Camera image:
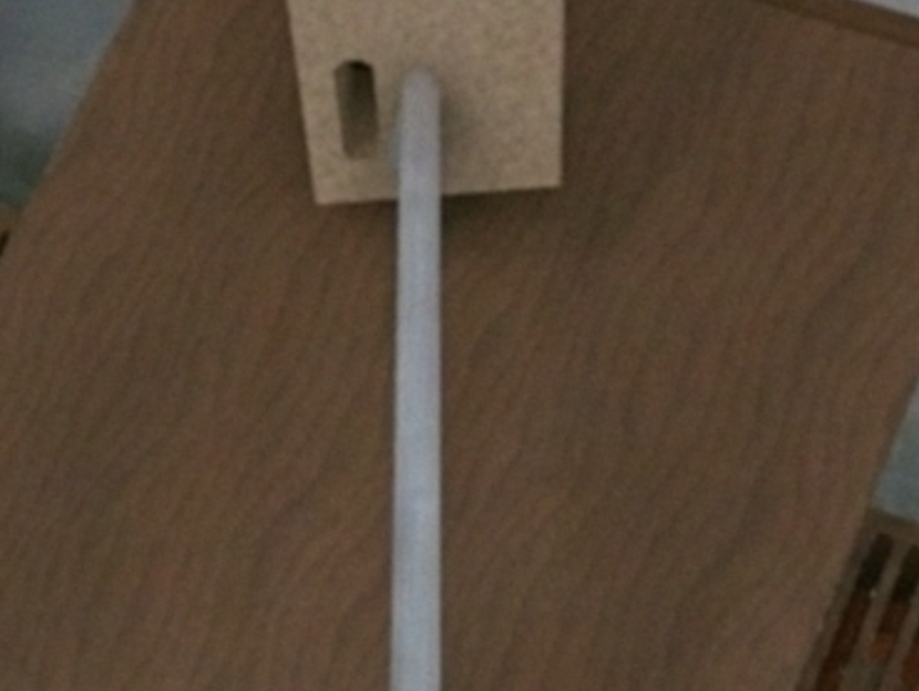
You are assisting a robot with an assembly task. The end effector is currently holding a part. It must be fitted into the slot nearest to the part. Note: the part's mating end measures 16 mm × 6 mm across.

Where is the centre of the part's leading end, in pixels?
[413, 116]
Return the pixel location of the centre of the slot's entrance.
[357, 111]
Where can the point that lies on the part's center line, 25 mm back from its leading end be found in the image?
[412, 217]
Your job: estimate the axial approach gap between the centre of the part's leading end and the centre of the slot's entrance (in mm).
3
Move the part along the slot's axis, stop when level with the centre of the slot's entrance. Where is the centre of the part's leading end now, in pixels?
[413, 106]
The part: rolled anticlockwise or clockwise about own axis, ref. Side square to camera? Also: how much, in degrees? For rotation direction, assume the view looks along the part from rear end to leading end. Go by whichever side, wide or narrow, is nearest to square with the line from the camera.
12° clockwise
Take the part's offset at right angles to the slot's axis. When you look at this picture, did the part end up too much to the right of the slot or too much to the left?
right
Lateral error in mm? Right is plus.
10 mm
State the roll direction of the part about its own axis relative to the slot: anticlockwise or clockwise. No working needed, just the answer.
clockwise
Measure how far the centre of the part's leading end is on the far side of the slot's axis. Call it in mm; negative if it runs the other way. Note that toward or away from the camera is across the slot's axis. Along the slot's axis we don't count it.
-1
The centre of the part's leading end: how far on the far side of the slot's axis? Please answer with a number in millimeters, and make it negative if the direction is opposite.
-1
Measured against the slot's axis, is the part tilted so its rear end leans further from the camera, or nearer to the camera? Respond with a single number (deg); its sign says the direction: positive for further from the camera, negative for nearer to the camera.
+6
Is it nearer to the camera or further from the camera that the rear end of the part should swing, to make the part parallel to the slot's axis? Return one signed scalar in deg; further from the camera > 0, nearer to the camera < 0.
-6
